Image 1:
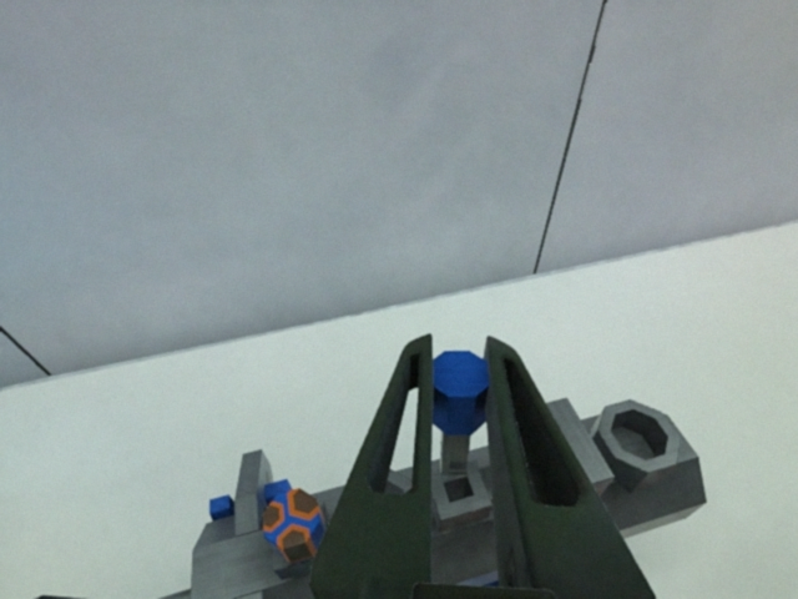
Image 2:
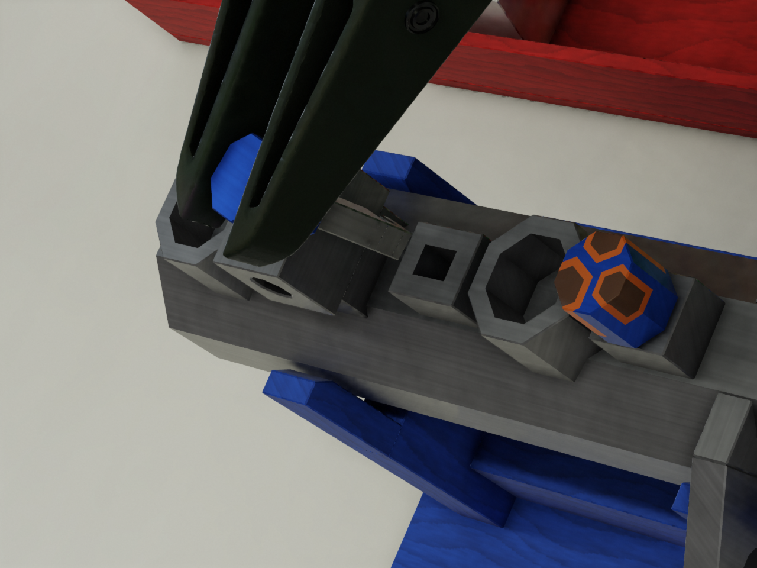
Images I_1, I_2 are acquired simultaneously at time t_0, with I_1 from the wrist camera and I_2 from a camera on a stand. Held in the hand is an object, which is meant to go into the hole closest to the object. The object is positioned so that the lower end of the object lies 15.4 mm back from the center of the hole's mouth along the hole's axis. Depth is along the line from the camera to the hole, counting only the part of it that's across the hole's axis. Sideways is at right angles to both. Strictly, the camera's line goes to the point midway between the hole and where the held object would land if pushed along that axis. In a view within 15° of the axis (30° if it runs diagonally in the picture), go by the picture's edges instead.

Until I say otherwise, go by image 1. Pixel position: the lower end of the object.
(453, 466)
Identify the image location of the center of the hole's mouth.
(458, 489)
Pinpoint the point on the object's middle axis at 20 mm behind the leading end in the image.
(455, 426)
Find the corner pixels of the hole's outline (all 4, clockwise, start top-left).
(442, 482), (467, 475), (474, 495), (449, 502)
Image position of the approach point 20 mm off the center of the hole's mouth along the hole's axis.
(463, 463)
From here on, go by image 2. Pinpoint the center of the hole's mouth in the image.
(434, 262)
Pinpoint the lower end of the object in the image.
(394, 239)
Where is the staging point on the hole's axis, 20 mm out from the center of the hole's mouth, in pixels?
(375, 219)
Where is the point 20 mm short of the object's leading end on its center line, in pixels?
(323, 210)
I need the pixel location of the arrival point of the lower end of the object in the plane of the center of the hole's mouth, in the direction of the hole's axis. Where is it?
(439, 272)
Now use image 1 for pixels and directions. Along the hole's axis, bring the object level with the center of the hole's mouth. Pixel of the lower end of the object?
(450, 485)
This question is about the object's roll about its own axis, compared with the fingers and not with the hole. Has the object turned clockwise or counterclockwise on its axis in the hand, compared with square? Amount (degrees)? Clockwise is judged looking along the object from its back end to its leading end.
3 deg counterclockwise
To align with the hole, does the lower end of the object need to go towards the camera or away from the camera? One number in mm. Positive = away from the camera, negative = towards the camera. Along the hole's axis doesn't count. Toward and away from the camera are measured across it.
-0.4
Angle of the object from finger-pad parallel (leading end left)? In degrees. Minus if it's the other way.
-2
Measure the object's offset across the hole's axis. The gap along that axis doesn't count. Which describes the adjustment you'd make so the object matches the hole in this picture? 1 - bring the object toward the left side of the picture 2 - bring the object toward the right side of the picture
2
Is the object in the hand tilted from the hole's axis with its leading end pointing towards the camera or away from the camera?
towards
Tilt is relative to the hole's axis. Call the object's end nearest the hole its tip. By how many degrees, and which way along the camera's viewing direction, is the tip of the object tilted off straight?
10° toward the camera
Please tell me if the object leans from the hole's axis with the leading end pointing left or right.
right
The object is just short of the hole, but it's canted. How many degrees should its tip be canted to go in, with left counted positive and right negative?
+3°
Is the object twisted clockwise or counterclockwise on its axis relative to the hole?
clockwise
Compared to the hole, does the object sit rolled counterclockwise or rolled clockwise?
clockwise
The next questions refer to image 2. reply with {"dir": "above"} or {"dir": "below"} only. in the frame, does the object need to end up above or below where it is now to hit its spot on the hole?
{"dir": "above"}
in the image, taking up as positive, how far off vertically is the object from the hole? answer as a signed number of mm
-1.0 mm
